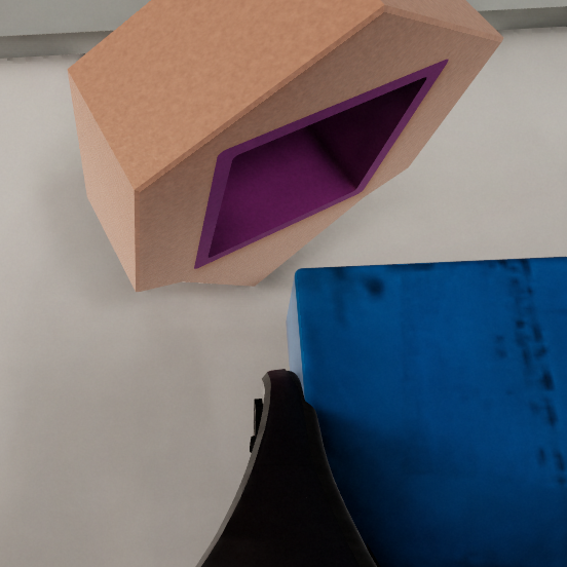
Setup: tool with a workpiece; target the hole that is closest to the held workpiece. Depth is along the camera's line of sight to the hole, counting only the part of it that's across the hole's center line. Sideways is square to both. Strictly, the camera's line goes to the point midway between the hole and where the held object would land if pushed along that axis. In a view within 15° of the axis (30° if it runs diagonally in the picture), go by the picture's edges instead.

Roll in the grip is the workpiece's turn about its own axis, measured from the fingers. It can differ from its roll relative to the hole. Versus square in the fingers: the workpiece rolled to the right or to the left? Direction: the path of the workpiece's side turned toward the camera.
left
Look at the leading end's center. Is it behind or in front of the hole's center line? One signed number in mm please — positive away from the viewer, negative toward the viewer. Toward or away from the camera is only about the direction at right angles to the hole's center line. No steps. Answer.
-5
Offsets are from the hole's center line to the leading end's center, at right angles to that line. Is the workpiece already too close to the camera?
Yes
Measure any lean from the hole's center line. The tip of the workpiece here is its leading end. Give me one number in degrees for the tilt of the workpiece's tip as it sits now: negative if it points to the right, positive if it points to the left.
-26°
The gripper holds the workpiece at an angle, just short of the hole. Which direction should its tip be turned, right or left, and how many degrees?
Left, 26 degrees
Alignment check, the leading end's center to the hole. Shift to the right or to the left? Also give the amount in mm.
left, 3 mm
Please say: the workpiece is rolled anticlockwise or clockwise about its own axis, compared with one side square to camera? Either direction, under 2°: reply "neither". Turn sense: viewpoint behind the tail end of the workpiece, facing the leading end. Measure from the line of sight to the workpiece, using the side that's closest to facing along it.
clockwise
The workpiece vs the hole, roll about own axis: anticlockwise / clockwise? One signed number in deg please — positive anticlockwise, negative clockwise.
13
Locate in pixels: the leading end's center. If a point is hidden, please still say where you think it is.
(405, 292)
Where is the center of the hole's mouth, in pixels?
(306, 176)
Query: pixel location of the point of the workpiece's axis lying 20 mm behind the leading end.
(420, 392)
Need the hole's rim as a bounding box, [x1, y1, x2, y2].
[207, 75, 428, 258]
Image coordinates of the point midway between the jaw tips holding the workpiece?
(420, 411)
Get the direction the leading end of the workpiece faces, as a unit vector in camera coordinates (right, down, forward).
[-0.01, -0.93, 0.36]
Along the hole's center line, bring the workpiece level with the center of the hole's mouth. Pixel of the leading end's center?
(312, 164)
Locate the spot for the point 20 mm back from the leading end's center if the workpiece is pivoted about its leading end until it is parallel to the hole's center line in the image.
(468, 379)
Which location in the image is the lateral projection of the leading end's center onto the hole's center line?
(395, 301)
